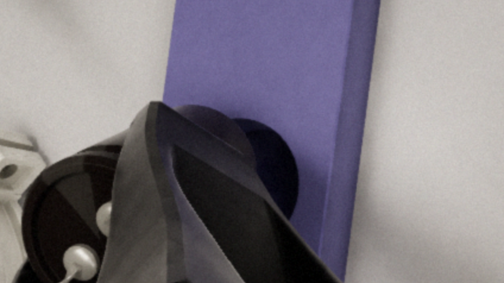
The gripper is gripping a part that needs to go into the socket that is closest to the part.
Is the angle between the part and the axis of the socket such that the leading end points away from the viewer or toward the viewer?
Away
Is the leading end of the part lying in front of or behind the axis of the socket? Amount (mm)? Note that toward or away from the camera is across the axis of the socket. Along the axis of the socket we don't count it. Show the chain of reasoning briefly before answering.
Leading end at x=197, y=166, socket at x=233, y=186
Gap along the axis ≈ 10.1 mm
Pushed straight in, it lands at x=216, y=171
Its miss has a component of 19.9 px away from the viewer
Scale that way ≈ 3.78 px/mm
Offset = 19.9 / 3.78 = 5.3 mm
So: 5.3 mm behind
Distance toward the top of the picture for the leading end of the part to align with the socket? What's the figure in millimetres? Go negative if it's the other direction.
-2.4
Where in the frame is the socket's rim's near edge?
x=296, y=202
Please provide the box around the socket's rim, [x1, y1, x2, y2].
[174, 118, 298, 254]
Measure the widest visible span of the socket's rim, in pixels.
137
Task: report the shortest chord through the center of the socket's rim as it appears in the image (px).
123
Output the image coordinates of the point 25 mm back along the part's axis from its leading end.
x=154, y=198
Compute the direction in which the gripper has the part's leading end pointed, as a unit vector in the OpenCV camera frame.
[0.29, -0.30, 0.91]
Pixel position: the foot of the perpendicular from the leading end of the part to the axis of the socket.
x=215, y=181
